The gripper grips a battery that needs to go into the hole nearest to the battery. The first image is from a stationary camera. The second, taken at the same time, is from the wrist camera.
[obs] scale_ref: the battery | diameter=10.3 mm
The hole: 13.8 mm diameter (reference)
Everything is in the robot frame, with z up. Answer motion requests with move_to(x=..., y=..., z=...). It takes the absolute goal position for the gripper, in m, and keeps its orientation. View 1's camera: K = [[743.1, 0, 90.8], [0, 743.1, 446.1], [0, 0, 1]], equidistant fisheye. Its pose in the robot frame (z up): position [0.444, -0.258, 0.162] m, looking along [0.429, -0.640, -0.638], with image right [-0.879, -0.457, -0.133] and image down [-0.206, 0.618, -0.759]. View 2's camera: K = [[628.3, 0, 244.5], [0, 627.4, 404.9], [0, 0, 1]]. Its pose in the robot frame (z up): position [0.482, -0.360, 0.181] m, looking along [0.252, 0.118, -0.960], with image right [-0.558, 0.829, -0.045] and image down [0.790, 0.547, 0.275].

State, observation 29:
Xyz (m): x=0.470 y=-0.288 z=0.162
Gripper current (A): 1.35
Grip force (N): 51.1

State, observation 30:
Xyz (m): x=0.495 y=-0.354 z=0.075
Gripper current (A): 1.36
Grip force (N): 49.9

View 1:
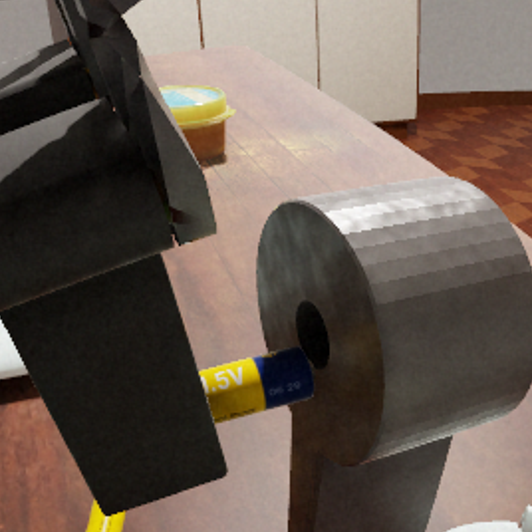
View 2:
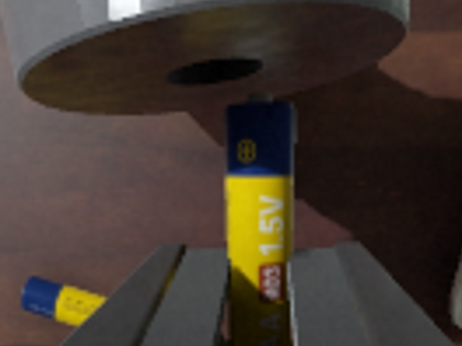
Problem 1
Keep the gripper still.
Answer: move_to(x=0.495, y=-0.354, z=0.075)
